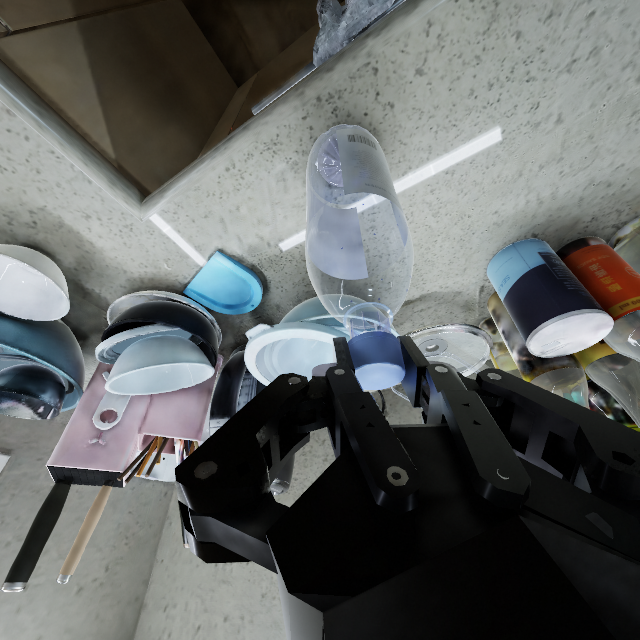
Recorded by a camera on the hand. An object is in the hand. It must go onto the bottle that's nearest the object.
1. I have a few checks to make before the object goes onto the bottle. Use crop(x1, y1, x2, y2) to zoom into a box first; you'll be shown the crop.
crop(330, 300, 430, 400)
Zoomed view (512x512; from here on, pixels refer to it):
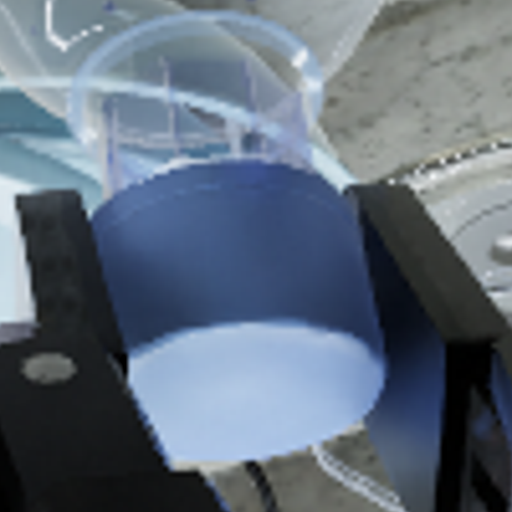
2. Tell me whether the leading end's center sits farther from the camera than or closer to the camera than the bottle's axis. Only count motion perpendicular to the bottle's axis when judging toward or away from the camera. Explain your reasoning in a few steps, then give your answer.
Leading end at (215, 243), bottle at (211, 220)
Gap along the axis ≈ 7.2 mm
Pushed straight on, it lands at (207, 190)
Its miss has a component of 29.9 px closer to the camera
Scale that way ≈ 5.32 px/mm
Offset = 29.9 / 5.32 = 5.6 mm
So: Closer
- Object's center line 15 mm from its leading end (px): (234, 366)
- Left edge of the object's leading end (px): (76, 262)
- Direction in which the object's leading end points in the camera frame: [-0.02, -0.77, 0.64]
